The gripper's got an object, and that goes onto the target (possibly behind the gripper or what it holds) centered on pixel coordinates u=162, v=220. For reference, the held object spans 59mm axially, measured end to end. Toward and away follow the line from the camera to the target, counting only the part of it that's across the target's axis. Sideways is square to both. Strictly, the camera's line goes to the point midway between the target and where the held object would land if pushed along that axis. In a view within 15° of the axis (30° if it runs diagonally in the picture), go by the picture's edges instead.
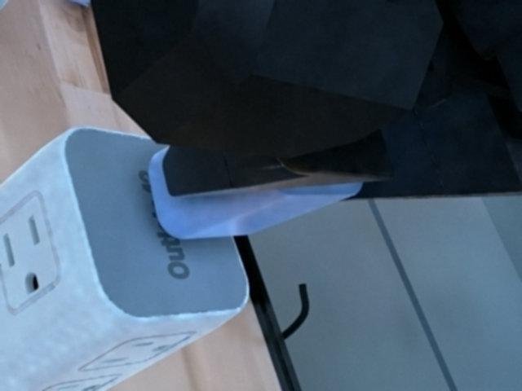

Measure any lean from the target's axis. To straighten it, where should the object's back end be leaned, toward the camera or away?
It should be leaned away from the camera.

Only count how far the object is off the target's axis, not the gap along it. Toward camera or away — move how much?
15.7 mm toward the camera.

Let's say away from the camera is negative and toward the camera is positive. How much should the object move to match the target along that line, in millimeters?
+15.7 mm

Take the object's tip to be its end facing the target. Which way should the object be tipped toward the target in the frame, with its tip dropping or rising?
dropping

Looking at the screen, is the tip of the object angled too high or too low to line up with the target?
Too high

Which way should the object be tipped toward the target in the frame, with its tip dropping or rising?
dropping

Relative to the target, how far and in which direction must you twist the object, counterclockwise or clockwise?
Twist it 2° clockwise.

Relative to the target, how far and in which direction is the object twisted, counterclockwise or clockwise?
It's twisted 2° counterclockwise.
